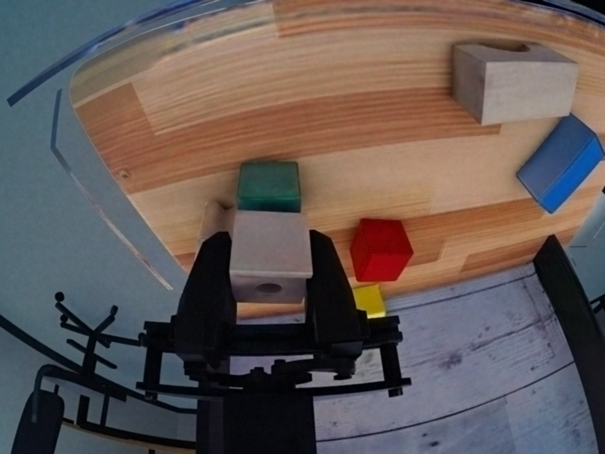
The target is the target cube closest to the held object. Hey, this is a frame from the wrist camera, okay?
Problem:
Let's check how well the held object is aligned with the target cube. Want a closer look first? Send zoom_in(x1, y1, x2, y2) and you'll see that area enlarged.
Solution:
zoom_in(190, 180, 340, 330)
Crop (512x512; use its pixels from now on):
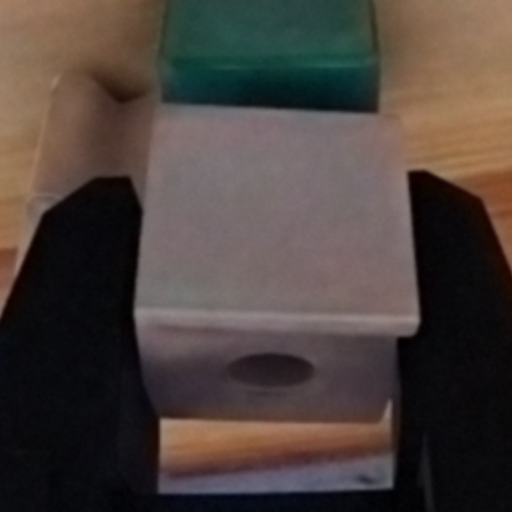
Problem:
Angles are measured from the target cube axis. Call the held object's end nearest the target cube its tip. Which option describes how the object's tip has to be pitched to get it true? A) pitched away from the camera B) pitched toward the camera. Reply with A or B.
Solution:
A
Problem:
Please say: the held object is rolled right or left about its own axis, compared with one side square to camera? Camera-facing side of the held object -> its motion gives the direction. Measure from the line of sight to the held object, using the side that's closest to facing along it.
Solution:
Right
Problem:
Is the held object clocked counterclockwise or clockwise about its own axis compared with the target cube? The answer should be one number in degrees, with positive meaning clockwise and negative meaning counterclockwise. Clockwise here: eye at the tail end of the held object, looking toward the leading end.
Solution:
6
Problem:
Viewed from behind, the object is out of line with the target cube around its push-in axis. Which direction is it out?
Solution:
Clockwise
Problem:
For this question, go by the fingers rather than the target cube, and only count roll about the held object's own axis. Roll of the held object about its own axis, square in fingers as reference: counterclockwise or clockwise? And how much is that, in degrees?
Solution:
7 deg clockwise
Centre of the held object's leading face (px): (272, 176)
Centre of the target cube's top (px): (271, 142)
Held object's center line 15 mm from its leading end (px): (271, 274)
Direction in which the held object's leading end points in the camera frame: [-0.05, -0.80, 0.60]
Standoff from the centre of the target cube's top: 7.1 mm
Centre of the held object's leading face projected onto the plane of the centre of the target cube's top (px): (272, 138)
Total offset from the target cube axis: 0.9 mm
